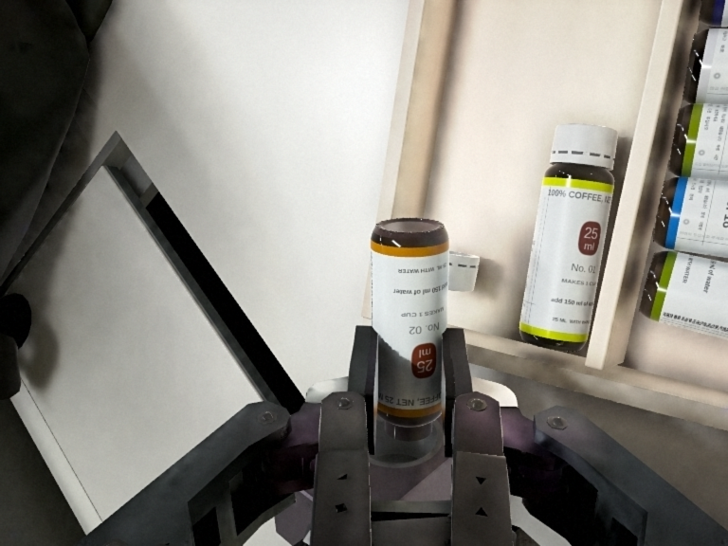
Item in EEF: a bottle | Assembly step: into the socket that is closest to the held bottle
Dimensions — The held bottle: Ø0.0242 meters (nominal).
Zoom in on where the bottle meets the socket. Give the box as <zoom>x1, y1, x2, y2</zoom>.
<zoom>180, 136, 590, 546</zoom>
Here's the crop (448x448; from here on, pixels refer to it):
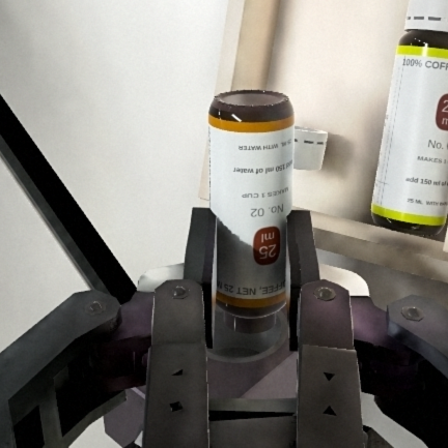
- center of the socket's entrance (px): [235, 325]
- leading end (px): [249, 319]
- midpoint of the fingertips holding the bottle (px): [250, 236]
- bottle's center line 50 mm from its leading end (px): [250, 165]
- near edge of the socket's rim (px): [235, 357]
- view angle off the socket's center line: 50°
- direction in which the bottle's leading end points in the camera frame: [0.01, 0.95, 0.30]
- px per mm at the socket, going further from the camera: 2.1
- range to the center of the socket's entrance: 23.1 cm
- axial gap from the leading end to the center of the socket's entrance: 4 mm
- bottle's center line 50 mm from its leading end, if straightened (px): [249, 176]
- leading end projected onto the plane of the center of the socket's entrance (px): [249, 330]
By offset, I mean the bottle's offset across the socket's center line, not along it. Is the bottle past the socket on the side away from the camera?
No
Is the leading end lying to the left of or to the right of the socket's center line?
right
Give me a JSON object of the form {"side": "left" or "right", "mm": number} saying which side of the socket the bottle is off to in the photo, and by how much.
{"side": "right", "mm": 4}
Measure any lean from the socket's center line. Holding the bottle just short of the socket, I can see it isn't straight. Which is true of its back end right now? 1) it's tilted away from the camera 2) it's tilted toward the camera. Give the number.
1
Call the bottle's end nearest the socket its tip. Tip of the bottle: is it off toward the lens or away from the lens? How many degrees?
Toward the lens, 9°
